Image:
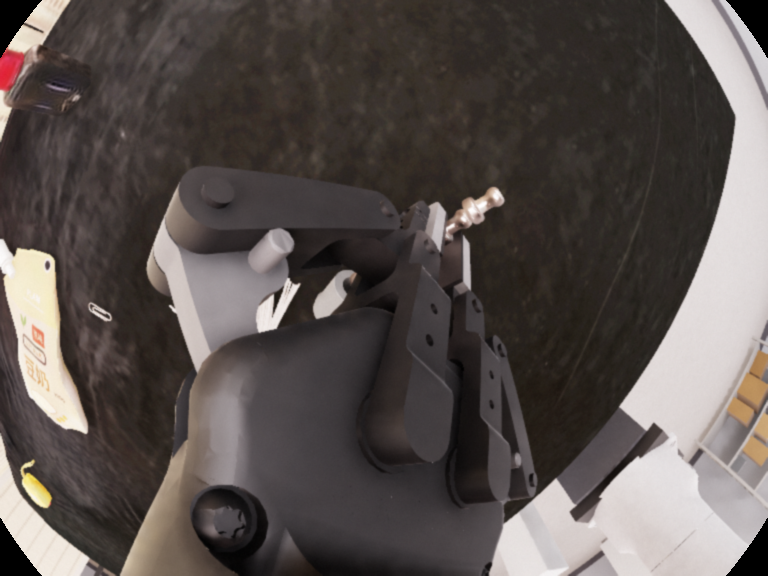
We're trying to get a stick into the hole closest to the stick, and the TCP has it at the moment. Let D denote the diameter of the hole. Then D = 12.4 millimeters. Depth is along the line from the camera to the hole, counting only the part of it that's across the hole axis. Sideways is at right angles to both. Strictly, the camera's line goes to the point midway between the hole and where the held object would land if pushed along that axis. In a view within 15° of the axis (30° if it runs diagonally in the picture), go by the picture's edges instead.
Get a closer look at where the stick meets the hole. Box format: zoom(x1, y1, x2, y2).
zoom(310, 250, 410, 350)
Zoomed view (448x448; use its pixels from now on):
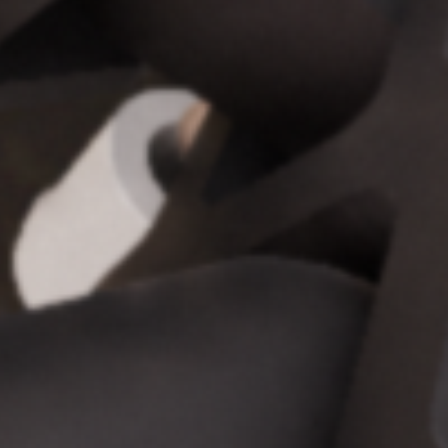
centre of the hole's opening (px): (195, 168)
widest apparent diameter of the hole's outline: 109 px
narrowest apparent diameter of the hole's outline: 78 px
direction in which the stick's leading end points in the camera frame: [-0.75, 0.46, 0.48]
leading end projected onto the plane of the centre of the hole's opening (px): (197, 167)
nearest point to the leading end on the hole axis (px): (205, 157)
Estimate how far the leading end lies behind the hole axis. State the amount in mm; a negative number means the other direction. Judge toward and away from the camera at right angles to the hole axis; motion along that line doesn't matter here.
0.3
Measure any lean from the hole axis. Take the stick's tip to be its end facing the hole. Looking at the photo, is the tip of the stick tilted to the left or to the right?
To the left.
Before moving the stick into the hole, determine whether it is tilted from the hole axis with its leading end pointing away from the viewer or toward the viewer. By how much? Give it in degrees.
toward, 11 deg
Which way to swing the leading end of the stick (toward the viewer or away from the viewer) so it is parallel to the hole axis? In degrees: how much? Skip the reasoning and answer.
away, 11 deg
